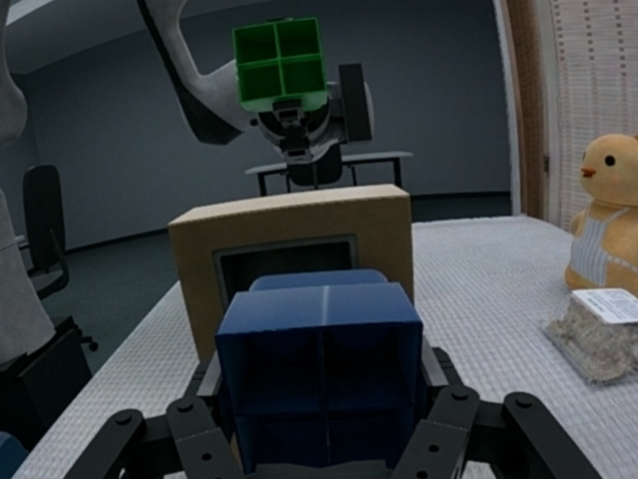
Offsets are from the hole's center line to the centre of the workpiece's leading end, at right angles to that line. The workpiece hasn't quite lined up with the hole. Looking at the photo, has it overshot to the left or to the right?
It has overshot to the right.
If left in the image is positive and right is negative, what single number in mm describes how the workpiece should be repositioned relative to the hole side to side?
+15.0 mm
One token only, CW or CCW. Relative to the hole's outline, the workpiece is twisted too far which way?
CW
